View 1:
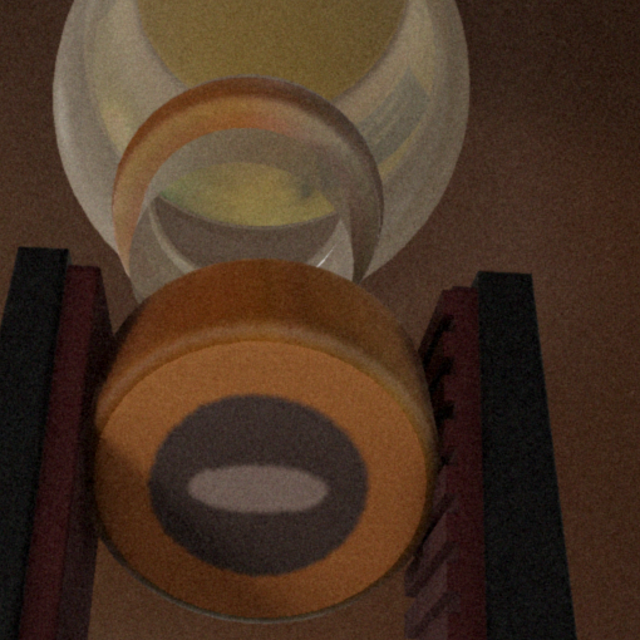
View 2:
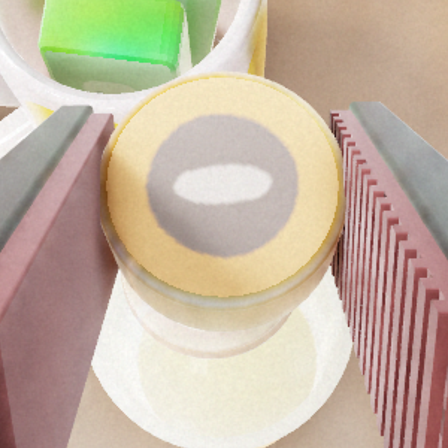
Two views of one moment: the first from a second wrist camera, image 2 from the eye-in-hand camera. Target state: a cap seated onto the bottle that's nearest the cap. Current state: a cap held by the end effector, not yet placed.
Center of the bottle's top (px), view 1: (243, 229)
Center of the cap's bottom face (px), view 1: (259, 410)
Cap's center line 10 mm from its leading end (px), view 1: (258, 466)
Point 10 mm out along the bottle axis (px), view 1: (240, 264)
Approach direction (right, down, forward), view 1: [0.11, -0.52, 0.84]
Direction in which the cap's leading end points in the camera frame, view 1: [0.10, -0.49, 0.87]
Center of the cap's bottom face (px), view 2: (224, 220)
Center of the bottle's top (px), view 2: (211, 261)
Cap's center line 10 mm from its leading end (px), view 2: (223, 194)
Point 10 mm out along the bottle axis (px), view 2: (208, 247)
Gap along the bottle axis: 37 mm
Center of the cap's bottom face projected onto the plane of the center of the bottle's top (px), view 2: (229, 277)
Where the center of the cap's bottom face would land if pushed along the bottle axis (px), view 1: (268, 254)
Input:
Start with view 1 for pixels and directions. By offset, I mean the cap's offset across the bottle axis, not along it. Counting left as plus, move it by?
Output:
3 mm
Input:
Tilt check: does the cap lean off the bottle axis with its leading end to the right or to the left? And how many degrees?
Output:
Left, 1 degree
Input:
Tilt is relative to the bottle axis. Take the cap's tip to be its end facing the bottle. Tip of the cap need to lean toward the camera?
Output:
Yes
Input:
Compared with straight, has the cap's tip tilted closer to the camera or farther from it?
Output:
Farther from the camera.
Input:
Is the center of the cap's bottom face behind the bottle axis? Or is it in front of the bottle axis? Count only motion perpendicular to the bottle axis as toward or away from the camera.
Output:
Behind
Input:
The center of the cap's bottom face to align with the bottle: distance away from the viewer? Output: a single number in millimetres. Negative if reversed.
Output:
-3
